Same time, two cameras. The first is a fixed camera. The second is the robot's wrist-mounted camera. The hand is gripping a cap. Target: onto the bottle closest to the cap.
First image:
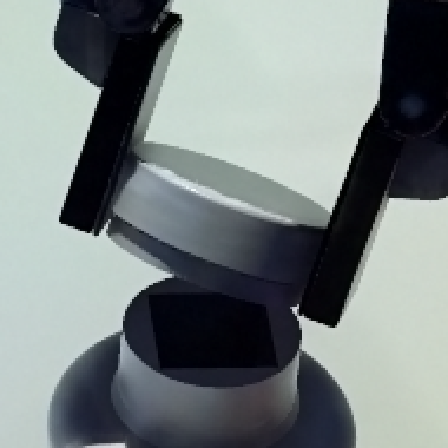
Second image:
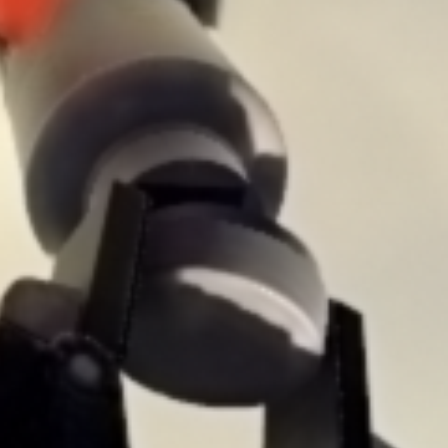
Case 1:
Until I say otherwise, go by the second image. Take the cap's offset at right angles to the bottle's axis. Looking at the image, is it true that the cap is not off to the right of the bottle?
No

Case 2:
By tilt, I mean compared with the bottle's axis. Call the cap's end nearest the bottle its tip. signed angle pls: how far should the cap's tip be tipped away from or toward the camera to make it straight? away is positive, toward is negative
+10°

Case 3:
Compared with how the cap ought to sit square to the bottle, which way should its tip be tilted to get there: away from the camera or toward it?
Away from the camera

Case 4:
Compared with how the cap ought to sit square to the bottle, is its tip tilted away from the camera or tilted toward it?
Toward it

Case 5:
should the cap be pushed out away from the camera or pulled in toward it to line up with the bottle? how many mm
pulled in toward the camera, 1.2 mm

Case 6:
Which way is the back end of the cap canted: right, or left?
It's canted left.
